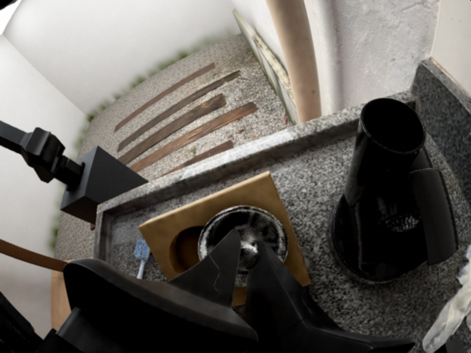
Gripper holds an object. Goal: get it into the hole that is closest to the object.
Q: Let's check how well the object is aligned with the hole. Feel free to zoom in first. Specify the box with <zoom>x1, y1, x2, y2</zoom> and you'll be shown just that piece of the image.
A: <zoom>100, 63, 390, 353</zoom>
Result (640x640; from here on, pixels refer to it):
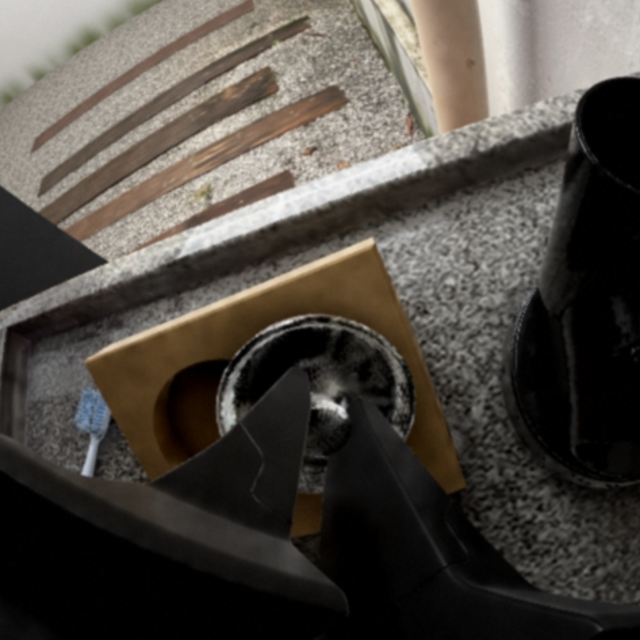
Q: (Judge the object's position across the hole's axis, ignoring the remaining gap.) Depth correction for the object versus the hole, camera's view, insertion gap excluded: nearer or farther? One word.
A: farther
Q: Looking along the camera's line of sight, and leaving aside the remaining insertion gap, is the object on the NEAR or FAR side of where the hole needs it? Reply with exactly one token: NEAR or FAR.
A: NEAR
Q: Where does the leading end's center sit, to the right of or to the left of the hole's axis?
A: right
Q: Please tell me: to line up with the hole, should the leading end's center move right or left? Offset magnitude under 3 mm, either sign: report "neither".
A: left
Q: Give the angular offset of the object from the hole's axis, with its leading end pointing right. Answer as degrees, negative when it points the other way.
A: -9
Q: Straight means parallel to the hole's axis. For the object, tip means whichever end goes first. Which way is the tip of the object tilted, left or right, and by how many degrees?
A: Left, 9 degrees
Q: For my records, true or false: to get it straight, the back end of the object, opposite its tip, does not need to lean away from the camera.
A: False
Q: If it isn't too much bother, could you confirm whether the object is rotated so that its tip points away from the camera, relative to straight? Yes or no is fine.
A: Yes
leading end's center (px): [314, 399]
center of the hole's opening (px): [233, 439]
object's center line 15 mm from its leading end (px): [320, 429]
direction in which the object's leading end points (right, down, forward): [-0.04, -0.10, 0.99]
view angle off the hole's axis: 35 degrees
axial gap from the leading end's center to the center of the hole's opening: 4.9 mm
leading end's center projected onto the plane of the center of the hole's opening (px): [316, 390]
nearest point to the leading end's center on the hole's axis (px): [228, 448]
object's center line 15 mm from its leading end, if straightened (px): [308, 430]
